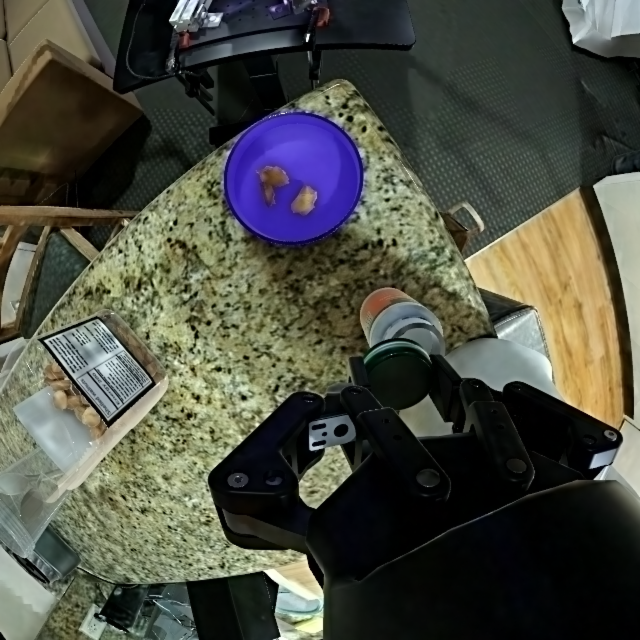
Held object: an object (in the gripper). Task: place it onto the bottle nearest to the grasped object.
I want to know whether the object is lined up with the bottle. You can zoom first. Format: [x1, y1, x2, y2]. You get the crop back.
[240, 260, 470, 490]
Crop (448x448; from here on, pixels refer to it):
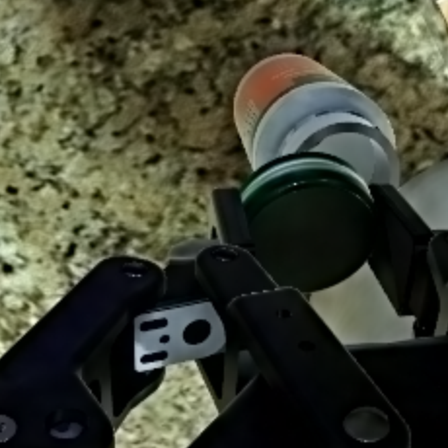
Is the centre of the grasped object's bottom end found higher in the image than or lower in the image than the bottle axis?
Lower
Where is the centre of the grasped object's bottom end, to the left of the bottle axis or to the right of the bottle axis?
Left
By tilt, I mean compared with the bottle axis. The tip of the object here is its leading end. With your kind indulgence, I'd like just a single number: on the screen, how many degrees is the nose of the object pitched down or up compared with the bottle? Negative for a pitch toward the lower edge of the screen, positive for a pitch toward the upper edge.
+14°
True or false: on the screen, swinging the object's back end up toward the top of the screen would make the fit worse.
False
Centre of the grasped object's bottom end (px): x=300, y=211
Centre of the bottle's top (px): x=344, y=180
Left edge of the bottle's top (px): x=284, y=181
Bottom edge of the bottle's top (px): x=338, y=236
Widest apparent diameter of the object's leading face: 140 px
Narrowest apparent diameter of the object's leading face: 110 px
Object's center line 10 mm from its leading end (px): x=306, y=233
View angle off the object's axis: 38°
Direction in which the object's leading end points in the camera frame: [0.02, -0.46, 0.89]
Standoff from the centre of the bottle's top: 0.0176 m
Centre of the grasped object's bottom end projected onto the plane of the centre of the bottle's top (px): x=289, y=189
